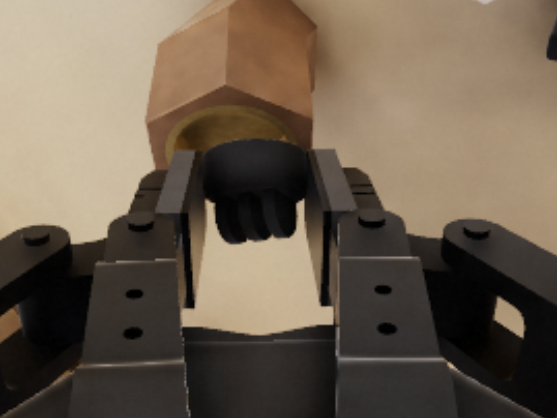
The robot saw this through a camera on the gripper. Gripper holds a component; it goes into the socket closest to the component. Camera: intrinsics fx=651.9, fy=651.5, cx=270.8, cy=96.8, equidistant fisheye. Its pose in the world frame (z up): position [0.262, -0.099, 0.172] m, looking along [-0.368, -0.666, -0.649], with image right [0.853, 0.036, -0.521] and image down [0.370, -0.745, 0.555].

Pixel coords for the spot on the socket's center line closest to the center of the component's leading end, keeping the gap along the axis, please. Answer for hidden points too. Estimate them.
[230, 179]
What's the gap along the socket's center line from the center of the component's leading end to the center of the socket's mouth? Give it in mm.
9.0 mm
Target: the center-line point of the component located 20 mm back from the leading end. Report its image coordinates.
[256, 237]
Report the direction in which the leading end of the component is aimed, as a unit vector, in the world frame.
[-0.51, 0.37, -0.78]
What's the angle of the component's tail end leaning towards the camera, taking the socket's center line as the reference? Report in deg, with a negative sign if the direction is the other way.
-21
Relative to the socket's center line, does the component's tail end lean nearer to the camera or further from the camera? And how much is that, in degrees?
Further, 21 deg
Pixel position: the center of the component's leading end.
[255, 158]
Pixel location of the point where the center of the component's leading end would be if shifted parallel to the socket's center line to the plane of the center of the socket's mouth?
[255, 132]
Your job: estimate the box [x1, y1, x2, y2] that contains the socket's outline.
[173, 111, 289, 191]
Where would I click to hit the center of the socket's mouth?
[231, 154]
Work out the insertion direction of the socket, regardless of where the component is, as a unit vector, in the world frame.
[-0.54, 0.00, -0.84]
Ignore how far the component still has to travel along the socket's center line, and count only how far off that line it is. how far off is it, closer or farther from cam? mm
closer, 8.0 mm
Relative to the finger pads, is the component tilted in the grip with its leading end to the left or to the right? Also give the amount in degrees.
0 deg
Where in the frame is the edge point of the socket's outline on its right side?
[289, 154]
